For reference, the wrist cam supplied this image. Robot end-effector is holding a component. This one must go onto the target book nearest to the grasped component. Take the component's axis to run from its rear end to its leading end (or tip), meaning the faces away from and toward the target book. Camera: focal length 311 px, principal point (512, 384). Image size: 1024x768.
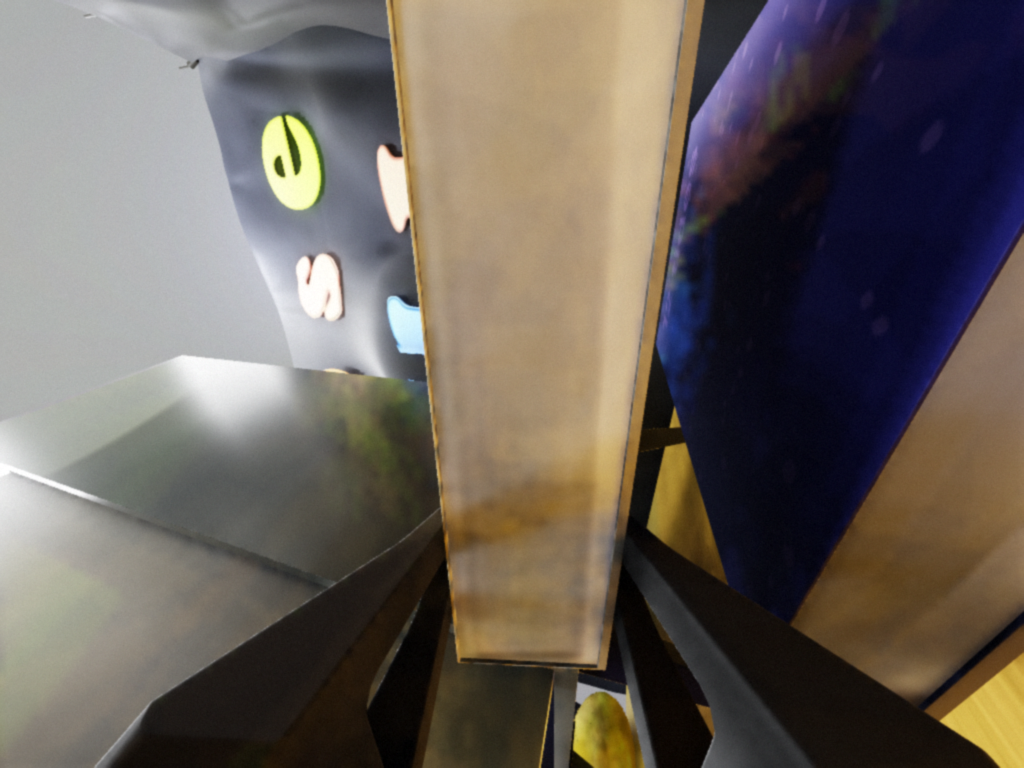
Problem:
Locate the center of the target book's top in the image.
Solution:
(707, 260)
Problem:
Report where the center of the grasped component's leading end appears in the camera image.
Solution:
(567, 320)
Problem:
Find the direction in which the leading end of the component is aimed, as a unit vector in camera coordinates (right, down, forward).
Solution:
[1.00, 0.01, -0.05]
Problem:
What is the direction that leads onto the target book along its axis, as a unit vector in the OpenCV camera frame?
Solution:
[0.95, 0.09, -0.29]
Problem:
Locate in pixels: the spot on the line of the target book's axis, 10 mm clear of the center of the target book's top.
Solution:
(685, 261)
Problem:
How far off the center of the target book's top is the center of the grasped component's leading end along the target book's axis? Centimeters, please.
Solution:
6.97 cm
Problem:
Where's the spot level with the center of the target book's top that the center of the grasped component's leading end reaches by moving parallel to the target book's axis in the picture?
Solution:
(696, 324)
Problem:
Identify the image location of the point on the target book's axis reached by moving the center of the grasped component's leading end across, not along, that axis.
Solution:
(570, 263)
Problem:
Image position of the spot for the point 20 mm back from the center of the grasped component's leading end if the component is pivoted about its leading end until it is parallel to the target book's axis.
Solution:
(535, 319)
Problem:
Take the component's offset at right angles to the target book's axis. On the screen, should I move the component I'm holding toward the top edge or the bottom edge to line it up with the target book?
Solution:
top
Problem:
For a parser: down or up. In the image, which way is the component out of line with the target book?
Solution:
down
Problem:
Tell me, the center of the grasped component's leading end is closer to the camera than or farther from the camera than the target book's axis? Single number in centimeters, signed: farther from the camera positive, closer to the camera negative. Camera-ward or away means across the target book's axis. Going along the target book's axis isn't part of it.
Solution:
0.05
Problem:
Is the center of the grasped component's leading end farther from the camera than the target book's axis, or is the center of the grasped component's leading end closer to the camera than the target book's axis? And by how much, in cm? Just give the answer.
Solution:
0.05 cm farther
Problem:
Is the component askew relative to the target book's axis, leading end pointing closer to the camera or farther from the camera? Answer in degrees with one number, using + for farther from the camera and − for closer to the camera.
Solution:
15
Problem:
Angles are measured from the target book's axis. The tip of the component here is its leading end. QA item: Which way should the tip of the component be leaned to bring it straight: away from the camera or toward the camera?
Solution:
The tip should be leaned 15° toward the camera.
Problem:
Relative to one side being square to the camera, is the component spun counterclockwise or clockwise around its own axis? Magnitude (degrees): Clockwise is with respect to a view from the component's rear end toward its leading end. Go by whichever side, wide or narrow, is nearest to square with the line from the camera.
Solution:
8° clockwise
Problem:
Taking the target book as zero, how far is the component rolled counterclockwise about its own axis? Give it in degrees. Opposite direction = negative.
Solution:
6
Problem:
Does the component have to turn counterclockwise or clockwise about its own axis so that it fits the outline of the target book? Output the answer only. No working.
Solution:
Clockwise
